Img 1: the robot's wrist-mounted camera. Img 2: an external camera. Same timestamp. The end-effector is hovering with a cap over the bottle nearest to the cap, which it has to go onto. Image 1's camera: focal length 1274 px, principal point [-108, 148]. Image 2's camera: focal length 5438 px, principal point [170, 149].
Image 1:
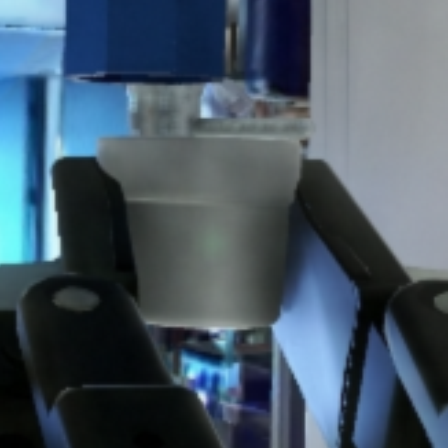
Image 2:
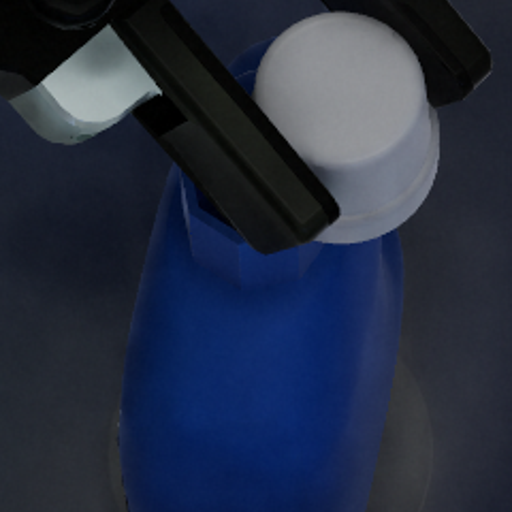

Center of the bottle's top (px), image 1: [144, 80]
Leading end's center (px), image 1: [197, 139]
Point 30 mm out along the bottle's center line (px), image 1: [140, 326]
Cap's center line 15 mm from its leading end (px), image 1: [194, 256]
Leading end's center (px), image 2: [340, 152]
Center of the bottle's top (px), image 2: [254, 172]
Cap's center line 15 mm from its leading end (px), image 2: [340, 110]
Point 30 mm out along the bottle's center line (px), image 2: [249, 85]
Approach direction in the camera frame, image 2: [0.04, 0.37, 0.93]
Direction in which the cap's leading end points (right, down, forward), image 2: [0.03, 0.36, 0.93]
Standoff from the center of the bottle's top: 6.8 mm
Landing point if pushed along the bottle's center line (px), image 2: [340, 172]
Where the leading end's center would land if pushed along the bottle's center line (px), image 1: [198, 85]

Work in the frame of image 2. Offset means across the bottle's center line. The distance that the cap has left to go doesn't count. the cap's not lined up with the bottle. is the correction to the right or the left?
to the left

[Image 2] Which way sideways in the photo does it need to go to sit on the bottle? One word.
left

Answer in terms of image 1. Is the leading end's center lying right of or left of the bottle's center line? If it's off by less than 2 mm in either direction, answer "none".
Right

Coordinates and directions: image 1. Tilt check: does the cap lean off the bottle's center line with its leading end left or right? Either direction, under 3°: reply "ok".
ok
